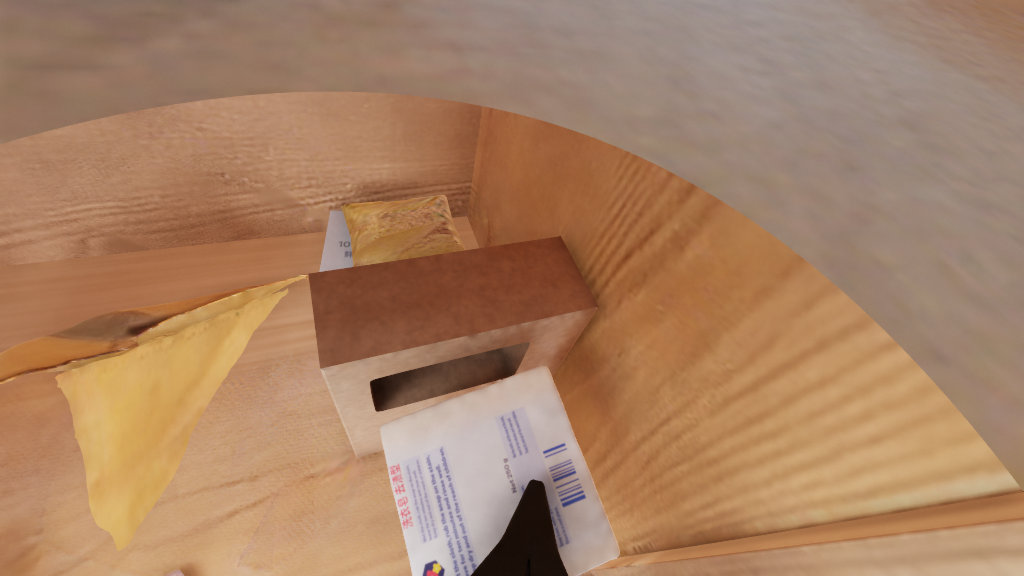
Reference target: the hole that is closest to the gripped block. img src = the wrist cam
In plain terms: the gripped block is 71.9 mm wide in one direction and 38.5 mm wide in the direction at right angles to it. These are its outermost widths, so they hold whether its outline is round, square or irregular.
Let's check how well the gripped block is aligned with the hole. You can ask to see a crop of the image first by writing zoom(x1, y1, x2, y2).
zoom(290, 210, 650, 570)
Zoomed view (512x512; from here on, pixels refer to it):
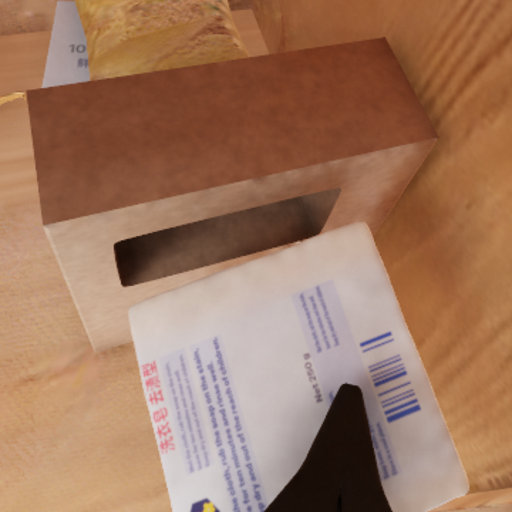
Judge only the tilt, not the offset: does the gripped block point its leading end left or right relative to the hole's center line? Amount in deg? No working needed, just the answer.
1° left
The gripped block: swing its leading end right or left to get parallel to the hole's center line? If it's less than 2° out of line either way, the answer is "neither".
neither
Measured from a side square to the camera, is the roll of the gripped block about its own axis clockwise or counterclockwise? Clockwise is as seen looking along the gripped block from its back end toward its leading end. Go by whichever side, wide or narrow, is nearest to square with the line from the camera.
counterclockwise
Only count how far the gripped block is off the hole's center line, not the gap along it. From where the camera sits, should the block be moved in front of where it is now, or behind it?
behind
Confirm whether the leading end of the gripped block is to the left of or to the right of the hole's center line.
right
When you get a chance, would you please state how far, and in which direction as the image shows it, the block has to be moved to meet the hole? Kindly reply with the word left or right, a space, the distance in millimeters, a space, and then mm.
left 4 mm
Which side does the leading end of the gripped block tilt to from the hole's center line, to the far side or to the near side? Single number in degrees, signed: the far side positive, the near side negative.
-8
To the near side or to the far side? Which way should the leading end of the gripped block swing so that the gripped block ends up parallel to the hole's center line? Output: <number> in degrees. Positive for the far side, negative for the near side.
8
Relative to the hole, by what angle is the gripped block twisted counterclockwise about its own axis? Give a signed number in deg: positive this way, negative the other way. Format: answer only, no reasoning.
16
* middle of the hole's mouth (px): (230, 238)
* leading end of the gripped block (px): (253, 267)
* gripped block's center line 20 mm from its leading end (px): (274, 332)
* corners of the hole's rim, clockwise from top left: (111, 241), (343, 185), (319, 235), (121, 289)
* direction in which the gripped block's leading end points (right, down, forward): [-0.35, -0.86, 0.37]
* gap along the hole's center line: 16 mm
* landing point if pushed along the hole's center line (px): (239, 222)
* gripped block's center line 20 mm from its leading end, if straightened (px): (272, 331)
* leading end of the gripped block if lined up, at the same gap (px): (243, 282)
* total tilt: 8°
